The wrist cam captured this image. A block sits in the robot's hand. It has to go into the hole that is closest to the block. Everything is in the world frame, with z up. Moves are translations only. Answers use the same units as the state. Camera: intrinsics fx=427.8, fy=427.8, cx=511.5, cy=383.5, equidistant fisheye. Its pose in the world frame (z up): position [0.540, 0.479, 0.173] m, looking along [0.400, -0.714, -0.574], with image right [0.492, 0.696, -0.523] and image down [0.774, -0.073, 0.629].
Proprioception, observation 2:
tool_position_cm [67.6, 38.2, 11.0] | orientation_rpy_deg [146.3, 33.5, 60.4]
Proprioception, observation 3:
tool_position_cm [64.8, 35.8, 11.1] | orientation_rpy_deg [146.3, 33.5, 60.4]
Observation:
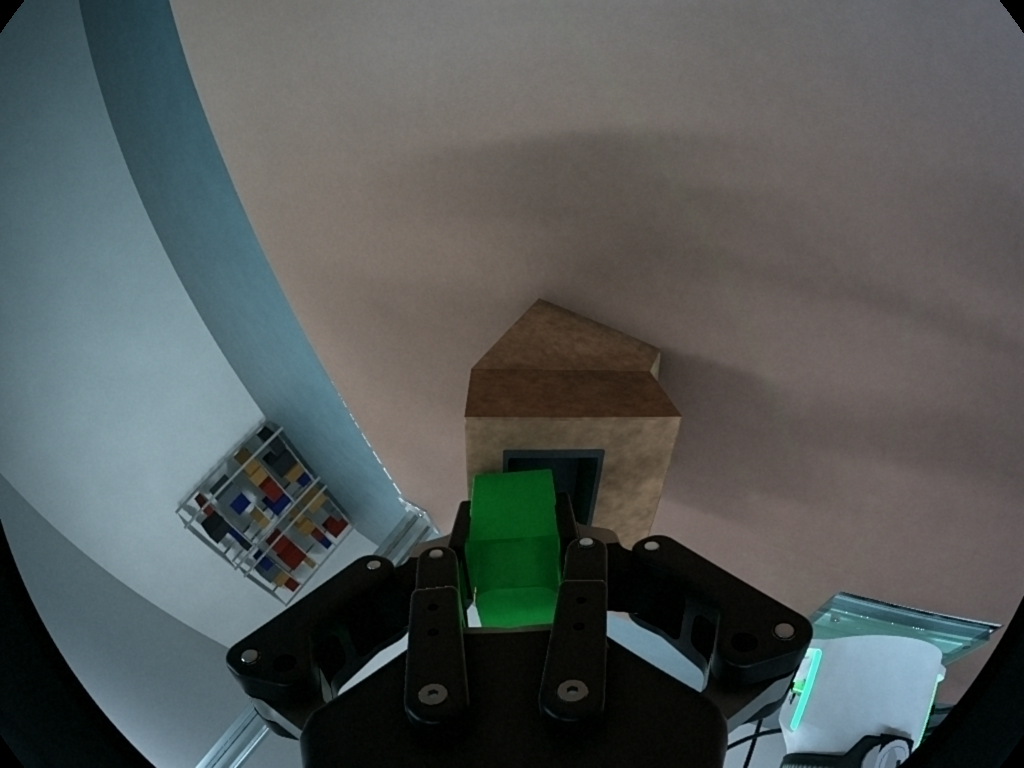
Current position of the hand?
[64.8, 35.8, 11.1]

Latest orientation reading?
[146.3, 33.5, 60.4]

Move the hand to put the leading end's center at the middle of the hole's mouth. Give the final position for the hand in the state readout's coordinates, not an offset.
[65.2, 36.7, 10.2]

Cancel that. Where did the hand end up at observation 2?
[67.6, 38.2, 11.0]
